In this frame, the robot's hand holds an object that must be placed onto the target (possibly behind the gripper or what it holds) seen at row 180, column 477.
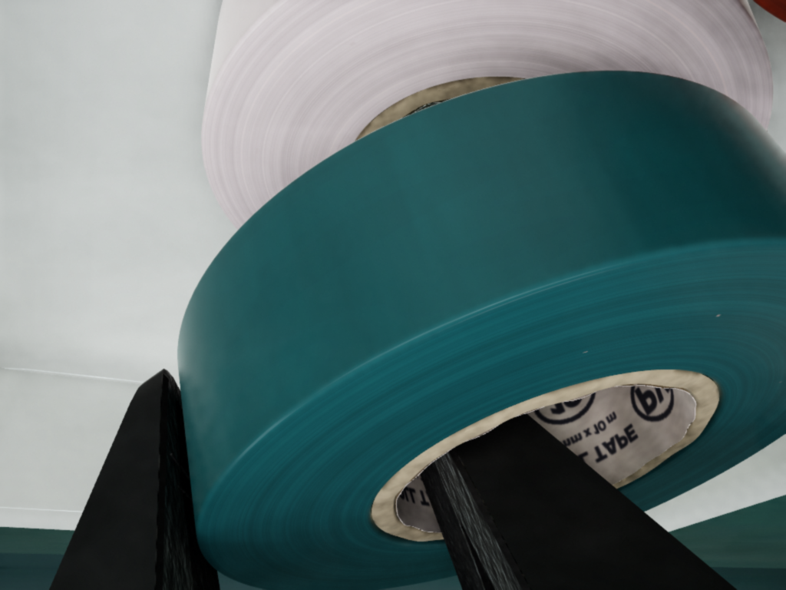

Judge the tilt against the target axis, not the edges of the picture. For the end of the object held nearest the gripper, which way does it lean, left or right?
right

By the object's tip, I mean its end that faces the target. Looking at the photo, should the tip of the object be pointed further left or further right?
It should be pointed further right.

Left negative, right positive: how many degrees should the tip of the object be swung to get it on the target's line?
15°

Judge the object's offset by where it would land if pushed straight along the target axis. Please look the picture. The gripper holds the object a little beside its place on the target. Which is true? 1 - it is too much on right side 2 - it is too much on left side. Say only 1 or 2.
2

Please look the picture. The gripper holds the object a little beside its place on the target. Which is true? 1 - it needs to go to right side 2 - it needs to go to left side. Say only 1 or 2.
1

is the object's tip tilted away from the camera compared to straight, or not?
yes

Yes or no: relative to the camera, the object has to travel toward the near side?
No

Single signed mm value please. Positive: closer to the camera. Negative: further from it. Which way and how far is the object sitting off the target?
4.0
